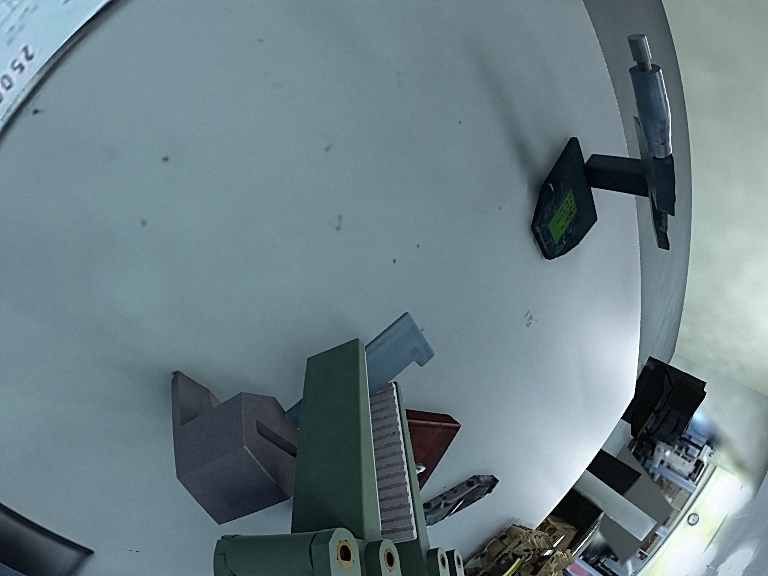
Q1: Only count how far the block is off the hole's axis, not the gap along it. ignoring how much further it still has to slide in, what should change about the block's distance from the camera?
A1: make it closer
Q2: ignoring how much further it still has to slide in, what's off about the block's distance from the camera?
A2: it's too far
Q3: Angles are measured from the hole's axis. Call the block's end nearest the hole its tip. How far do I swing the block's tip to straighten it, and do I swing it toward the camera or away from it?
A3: 7°, away from the camera
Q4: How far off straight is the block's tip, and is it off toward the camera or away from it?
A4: 7°, toward the camera
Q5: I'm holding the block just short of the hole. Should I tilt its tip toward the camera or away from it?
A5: Away from the camera.
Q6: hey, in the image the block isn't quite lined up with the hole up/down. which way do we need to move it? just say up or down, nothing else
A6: down
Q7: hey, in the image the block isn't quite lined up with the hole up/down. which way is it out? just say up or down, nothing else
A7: up
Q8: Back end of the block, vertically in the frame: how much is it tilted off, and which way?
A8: 9°, up
